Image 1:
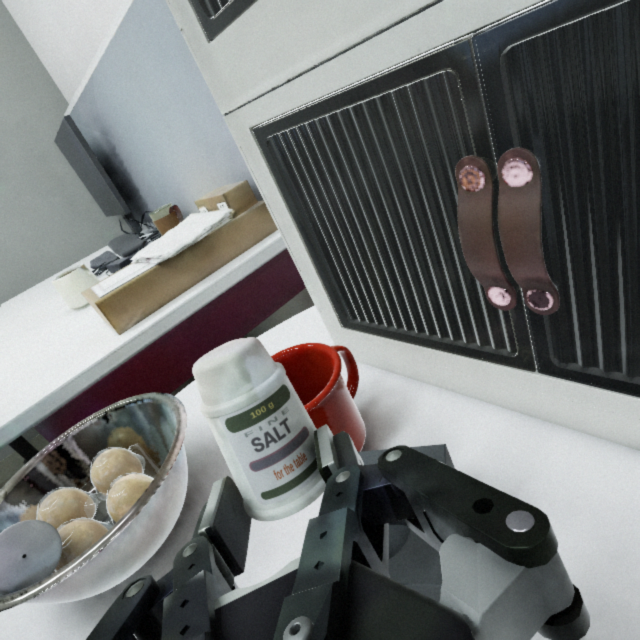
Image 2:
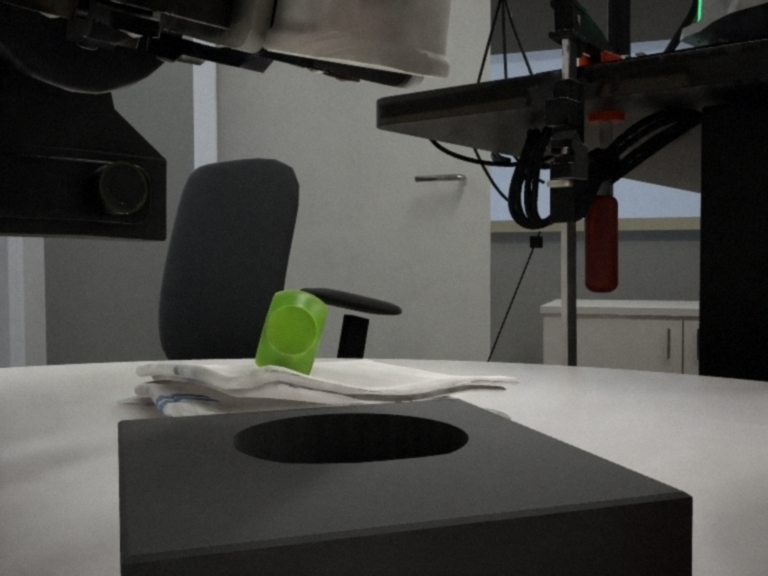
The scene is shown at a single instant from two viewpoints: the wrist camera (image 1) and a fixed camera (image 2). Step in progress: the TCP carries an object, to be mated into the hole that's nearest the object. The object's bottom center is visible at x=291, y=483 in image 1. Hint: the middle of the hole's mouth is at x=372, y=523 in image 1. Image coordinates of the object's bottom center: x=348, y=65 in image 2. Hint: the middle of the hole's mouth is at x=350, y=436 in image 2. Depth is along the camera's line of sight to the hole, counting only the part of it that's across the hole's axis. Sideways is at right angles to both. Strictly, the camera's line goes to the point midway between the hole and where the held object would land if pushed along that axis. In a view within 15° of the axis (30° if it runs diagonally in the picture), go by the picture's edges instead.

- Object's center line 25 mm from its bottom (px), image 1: x=267, y=436
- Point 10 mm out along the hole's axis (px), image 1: x=366, y=513
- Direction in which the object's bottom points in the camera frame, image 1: [0.41, 0.89, 0.21]
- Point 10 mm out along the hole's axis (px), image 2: x=350, y=384
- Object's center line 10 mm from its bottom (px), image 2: x=355, y=18
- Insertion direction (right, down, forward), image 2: [0.00, 1.00, 0.04]
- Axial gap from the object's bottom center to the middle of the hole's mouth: 77.4 mm
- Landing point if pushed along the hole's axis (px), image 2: x=350, y=408
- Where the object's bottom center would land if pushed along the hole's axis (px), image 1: x=353, y=572

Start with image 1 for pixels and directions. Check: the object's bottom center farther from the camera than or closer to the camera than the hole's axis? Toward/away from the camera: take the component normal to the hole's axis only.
Closer

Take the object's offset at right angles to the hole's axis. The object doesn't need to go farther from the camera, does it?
Yes, it does.

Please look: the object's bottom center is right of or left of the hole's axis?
Left

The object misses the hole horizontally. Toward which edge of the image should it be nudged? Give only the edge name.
right

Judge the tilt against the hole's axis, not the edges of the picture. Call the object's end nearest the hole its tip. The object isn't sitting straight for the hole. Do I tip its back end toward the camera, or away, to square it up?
Toward

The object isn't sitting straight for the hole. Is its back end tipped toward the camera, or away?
Away
